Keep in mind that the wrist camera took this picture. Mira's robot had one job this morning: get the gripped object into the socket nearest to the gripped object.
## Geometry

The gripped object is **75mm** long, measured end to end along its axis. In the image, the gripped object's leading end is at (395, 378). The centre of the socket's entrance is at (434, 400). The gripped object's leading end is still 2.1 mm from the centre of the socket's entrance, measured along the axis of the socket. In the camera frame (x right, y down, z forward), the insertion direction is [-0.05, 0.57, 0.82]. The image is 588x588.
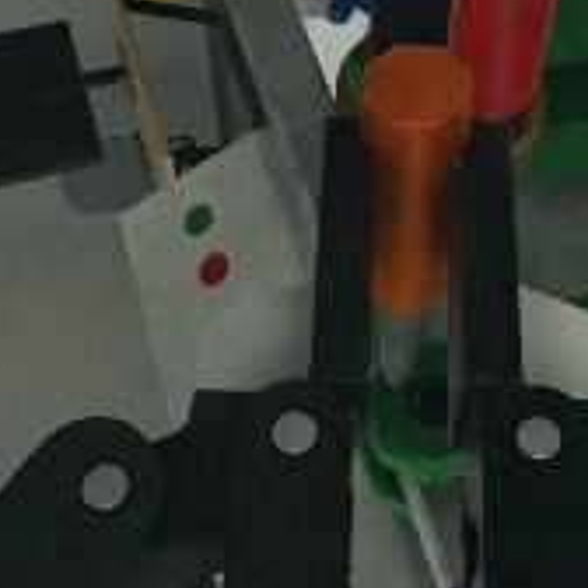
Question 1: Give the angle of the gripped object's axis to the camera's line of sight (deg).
27.7°

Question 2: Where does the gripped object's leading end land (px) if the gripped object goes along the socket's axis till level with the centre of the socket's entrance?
(395, 384)

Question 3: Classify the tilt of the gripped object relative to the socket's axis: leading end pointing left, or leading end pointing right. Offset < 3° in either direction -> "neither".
neither

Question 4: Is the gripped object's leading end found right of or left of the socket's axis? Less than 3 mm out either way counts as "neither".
left

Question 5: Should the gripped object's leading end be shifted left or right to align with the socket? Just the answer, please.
right
